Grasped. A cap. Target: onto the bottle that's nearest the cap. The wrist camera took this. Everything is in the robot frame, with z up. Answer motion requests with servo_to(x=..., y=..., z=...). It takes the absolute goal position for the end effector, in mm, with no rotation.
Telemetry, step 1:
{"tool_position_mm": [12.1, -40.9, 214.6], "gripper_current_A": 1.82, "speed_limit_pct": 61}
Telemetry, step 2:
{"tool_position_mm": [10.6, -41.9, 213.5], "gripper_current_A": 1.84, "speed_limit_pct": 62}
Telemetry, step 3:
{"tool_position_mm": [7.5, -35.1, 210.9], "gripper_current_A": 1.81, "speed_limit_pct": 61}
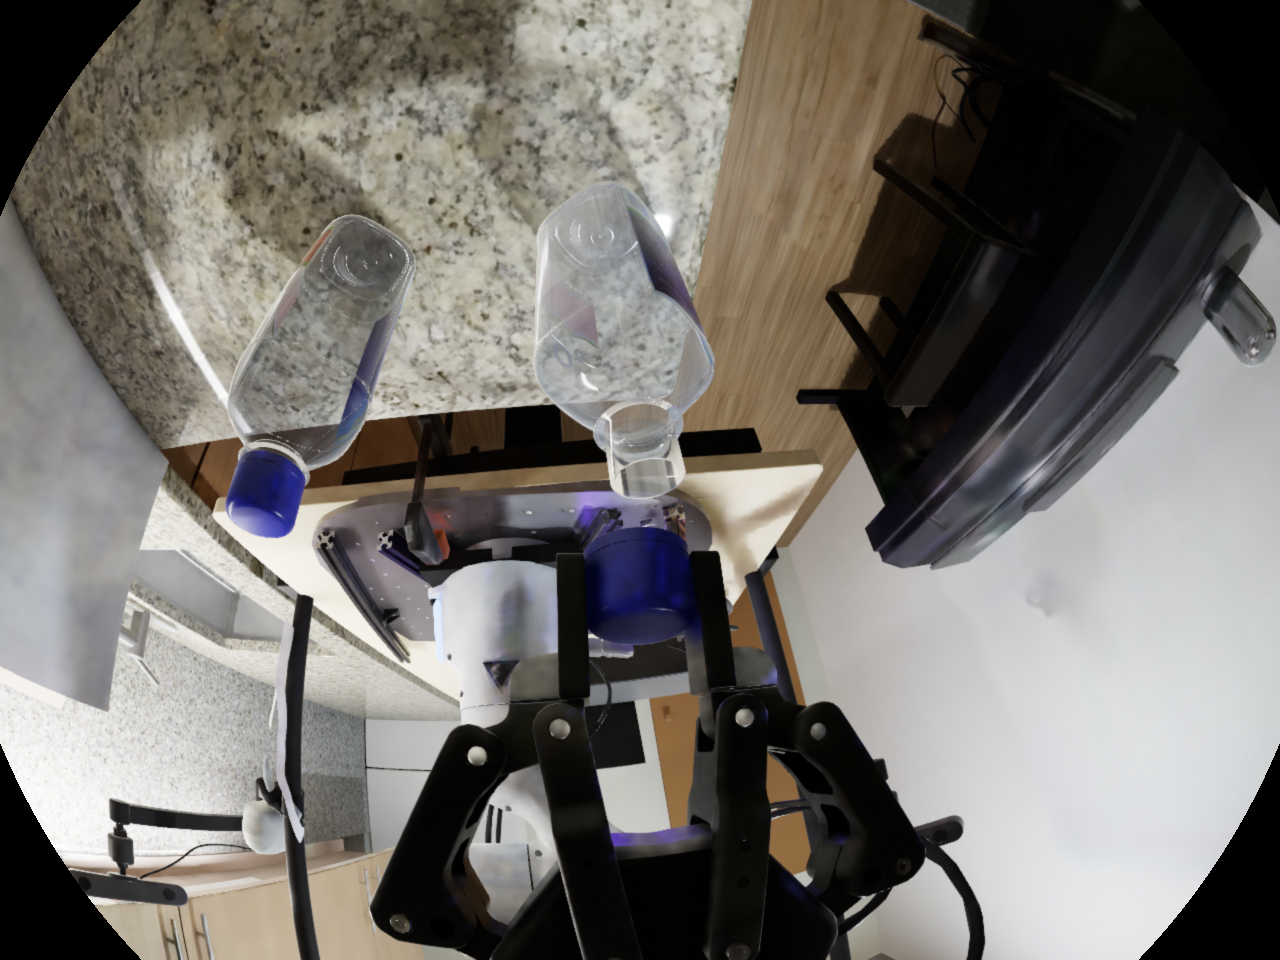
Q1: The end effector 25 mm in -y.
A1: servo_to(x=7.5, y=-60.1, z=210.9)
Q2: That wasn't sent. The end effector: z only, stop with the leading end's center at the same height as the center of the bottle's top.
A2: servo_to(x=7.5, y=-35.1, z=180.4)
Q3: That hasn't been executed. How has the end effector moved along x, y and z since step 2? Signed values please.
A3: [-3.1, 6.8, -2.6]
